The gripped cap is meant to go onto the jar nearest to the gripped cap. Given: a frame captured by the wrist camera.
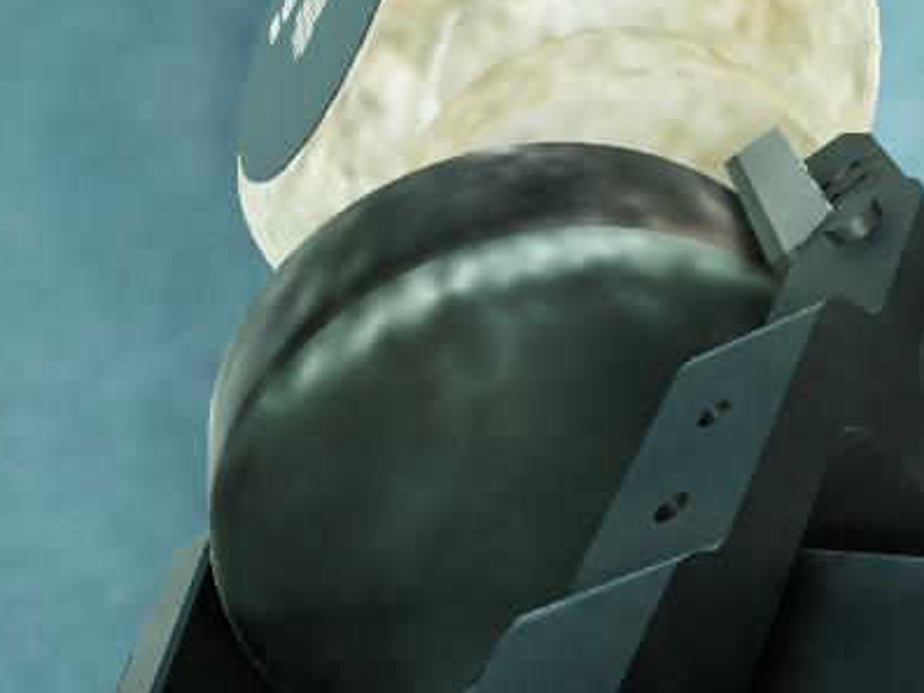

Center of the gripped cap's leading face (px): (534, 422)
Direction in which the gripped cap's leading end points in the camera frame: [-0.25, -0.45, 0.86]
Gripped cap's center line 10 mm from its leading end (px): (551, 480)
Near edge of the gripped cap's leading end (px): (442, 158)
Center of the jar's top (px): (633, 285)
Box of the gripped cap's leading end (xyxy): [209, 140, 833, 665]
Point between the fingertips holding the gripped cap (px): (535, 410)

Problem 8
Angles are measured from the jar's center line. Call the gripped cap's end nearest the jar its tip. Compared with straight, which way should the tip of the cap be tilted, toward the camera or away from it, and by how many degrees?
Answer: Toward the camera, 4°

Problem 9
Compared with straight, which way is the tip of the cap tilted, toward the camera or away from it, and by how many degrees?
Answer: Away from the camera, 4°
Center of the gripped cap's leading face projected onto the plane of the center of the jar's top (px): (503, 304)
